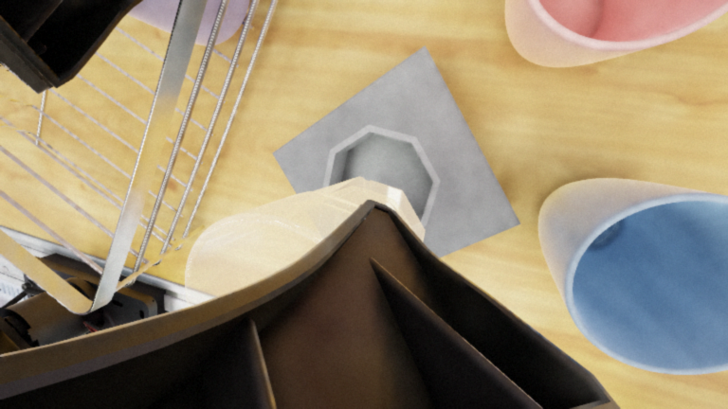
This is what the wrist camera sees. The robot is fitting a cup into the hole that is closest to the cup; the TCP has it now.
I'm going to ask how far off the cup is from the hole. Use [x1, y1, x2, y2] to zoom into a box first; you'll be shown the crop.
[270, 60, 570, 360]
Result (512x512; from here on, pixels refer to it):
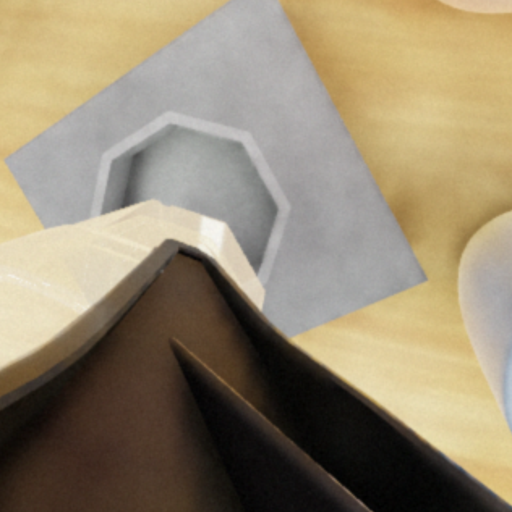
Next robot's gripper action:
Tilt the cup's back end 4.6° to the right and 3.8° toward the top of the picture, pivoting on its leading end. Move the cup 3 mm to the left and 20 mm toward the top of the picture. Then slide it straight in.
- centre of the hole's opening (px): (183, 217)
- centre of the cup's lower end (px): (169, 292)
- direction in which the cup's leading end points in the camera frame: [0.35, -0.30, 0.89]
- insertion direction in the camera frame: [0.28, -0.24, 0.93]
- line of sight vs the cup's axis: 30.4°
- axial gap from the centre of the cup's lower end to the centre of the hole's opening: 34 mm
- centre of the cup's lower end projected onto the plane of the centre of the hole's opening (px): (190, 266)
